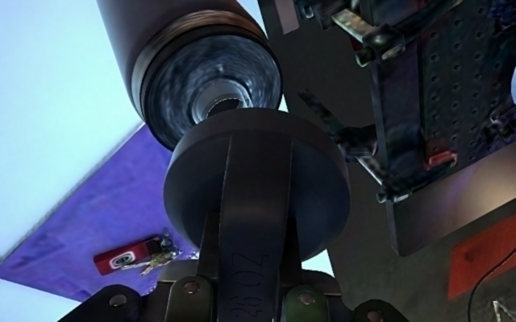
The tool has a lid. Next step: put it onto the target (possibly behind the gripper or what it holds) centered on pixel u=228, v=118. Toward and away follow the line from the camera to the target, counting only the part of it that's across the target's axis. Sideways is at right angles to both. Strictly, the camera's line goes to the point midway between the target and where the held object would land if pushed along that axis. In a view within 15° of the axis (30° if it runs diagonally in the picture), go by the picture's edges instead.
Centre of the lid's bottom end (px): (258, 182)
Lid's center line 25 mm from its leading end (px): (253, 225)
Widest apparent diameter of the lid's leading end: 179 px
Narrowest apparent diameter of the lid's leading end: 135 px
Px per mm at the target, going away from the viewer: 1.6
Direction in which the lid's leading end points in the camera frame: [0.07, -0.62, 0.78]
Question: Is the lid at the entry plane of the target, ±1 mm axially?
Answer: No
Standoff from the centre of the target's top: 47.5 mm
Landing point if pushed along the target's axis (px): (223, 122)
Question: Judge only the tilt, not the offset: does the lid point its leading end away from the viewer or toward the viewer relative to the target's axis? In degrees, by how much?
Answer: 12.0° away
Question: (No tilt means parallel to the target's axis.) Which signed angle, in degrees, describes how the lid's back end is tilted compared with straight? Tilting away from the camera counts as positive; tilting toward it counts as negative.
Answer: -12.0°
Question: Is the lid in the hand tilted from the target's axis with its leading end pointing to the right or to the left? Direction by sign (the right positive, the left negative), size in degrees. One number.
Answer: 22.6
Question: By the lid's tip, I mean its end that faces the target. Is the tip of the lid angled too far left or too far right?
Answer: Too far right
